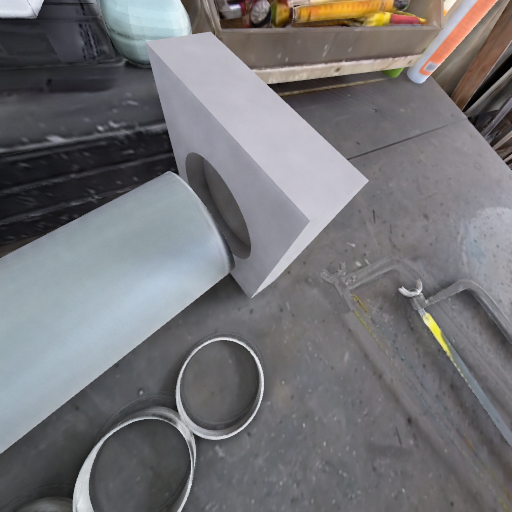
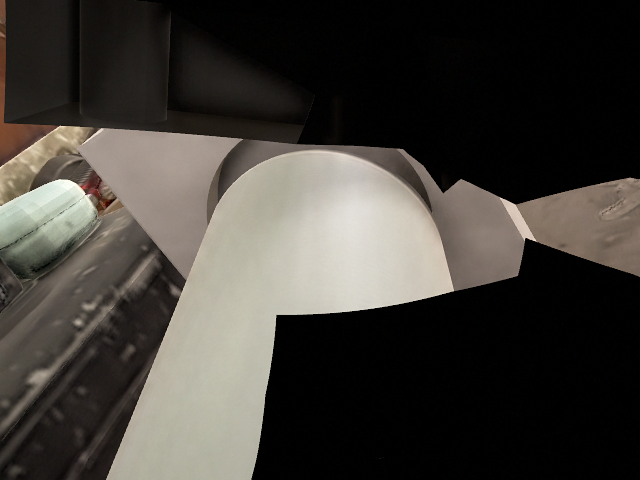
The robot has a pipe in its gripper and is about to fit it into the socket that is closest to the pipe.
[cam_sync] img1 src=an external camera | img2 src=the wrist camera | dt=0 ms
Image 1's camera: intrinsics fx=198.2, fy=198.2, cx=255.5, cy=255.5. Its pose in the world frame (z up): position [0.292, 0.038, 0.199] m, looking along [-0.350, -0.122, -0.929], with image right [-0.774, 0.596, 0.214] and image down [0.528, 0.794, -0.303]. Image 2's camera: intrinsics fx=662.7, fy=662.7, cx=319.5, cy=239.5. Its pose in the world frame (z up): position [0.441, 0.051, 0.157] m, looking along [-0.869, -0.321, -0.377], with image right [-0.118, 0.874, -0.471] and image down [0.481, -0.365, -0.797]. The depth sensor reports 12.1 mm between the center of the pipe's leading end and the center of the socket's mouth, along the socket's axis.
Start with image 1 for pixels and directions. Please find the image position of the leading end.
(201, 225)
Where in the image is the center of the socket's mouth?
(216, 212)
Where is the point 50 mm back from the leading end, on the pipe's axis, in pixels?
(132, 270)
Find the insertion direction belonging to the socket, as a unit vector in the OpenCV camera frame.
[0.77, -0.53, 0.35]
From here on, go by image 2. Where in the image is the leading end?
(323, 259)
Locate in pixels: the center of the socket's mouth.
(318, 227)
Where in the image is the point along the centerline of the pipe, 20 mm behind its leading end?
(320, 294)
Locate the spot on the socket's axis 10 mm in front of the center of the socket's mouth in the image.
(314, 242)
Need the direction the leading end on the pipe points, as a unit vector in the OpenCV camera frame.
[0.04, -0.48, 0.87]
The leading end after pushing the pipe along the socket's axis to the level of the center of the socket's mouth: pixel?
(327, 240)
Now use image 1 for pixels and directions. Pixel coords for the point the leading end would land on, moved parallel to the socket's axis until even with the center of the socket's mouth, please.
(216, 216)
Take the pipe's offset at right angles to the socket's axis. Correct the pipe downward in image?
No
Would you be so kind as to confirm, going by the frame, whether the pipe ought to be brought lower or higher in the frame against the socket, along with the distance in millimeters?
Higher, 2.8 mm
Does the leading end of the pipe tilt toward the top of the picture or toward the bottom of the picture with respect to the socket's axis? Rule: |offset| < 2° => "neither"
Up
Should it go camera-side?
Yes.
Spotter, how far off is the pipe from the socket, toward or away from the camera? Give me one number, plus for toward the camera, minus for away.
-4.9 mm
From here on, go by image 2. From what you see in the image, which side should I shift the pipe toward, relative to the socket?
The left
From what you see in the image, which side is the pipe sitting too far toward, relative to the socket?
The right
